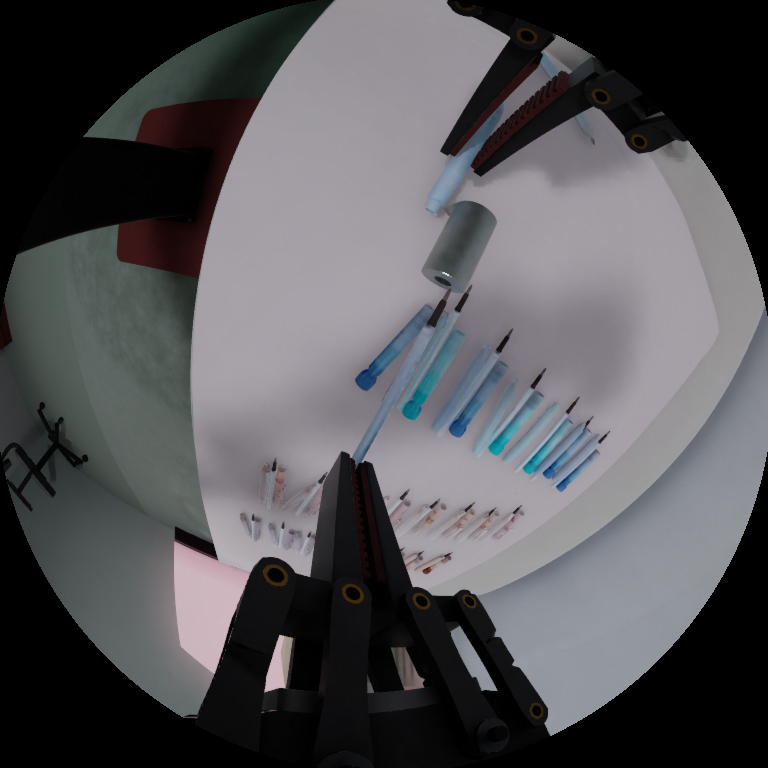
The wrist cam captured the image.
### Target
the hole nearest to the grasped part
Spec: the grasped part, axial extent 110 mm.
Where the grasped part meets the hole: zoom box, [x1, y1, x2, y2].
[390, 250, 490, 350]
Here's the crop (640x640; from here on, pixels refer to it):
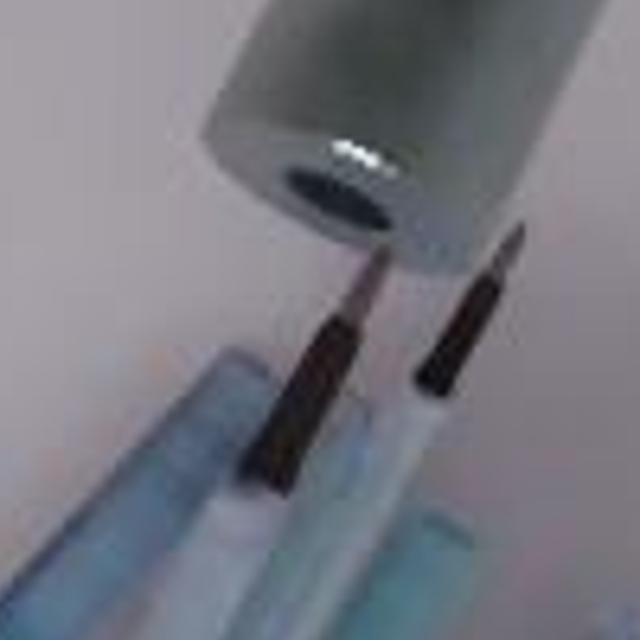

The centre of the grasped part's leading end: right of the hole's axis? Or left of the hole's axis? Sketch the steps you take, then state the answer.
Leading end at (388, 245), hole at (337, 200)
Gap along the axis ≈ 1.7 mm
Pushed straight in, it lands at (398, 226)
Its miss has a component of 66.1 px right
Scale that way ≈ 13.51 px/mm
Offset = 66.1 / 13.51 = 4.9 mm
Answer: right

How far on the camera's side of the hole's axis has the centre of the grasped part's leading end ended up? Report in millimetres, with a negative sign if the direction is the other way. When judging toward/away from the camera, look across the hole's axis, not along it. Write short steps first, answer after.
Leading end at (388, 245), hole at (337, 200)
Gap along the axis ≈ 1.7 mm
Pushed straight in, it lands at (398, 226)
Its miss has a component of 3.7 px closer to the camera
Scale that way ≈ 3.8 px/mm
Offset = 3.7 / 3.8 = 1.0 mm
Answer: 1.0
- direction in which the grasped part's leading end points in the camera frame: [0.47, -0.87, -0.13]
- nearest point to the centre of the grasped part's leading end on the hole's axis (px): (328, 218)
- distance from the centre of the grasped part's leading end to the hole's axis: 5.0 mm
